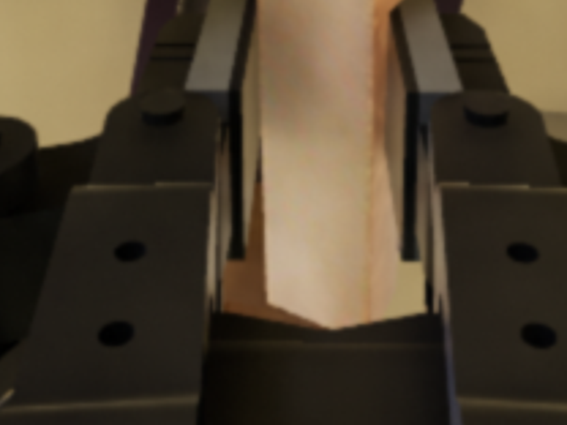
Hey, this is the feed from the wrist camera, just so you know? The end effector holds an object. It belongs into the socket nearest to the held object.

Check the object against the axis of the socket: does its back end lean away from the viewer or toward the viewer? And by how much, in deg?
toward, 13°
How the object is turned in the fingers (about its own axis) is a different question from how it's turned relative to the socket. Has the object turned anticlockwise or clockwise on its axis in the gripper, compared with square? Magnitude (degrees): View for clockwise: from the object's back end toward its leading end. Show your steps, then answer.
Across its leading end, its midline runs from (282, 276) to (383, 317)
Square in the fingers, that would run from (276, 296) to (387, 296)
So it's rolled about 26° clockwise
Final answer: clockwise, 26°
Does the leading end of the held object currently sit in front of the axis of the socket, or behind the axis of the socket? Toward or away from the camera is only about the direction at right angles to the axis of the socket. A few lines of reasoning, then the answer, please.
Leading end at (331, 296), socket at (280, 341)
Gap along the axis ≈ 5.0 mm
Pushed straight in, it lands at (323, 321)
Its miss has a component of 34.0 px away from the viewer
Scale that way ≈ 4.36 px/mm
Offset = 34.0 / 4.36 = 7.8 mm
Final answer: behind
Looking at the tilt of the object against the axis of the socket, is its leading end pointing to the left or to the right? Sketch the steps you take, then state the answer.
Leading end at (331, 296)
50 mm back along its center line: (334, 40)
If it were straight, that would be at (421, 22)
The difference has a component of 76.1 px to the left
At about 6.87 px/mm, that's 76.1 / 6.87 = 11.1 mm
Its back end leans asin(11.1 / 50) = 13° that way, so its leading end points to the right
Final answer: right
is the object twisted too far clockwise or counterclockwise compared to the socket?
clockwise
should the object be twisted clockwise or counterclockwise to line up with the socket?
counterclockwise
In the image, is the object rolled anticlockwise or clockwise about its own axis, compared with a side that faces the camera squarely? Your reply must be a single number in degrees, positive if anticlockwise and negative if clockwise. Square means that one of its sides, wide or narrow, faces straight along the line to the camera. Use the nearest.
-25
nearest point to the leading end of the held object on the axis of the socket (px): (288, 315)
